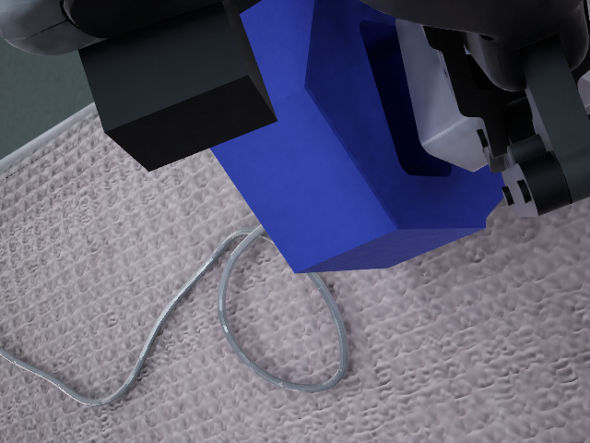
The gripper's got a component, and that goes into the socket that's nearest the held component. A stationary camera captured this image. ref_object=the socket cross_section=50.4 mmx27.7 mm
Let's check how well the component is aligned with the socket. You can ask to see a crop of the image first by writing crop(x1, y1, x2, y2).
crop(250, 0, 570, 320)
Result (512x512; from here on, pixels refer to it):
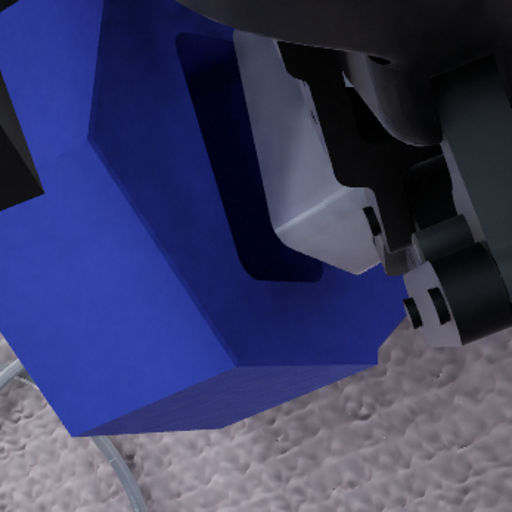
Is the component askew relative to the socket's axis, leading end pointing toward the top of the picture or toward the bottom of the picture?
Down
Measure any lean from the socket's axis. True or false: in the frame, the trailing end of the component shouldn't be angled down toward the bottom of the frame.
False
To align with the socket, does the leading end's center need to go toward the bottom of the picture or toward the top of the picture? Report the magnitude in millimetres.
Up, 2.7 mm
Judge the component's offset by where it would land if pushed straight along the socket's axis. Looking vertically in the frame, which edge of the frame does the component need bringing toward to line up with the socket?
The top edge
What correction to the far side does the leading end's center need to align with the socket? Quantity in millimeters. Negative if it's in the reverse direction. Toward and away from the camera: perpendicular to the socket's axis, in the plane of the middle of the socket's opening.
-2.5
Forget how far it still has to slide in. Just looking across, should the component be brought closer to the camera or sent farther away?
closer
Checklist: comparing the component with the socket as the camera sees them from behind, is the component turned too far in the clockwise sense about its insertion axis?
Yes
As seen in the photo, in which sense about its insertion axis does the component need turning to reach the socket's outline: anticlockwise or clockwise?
anticlockwise
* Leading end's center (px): (298, 149)
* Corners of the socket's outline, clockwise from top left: (170, 28), (254, 45), (327, 283), (245, 280)
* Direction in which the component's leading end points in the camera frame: [-0.68, 0.42, 0.60]
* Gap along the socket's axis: 8.7 mm
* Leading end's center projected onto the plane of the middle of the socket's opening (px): (262, 167)
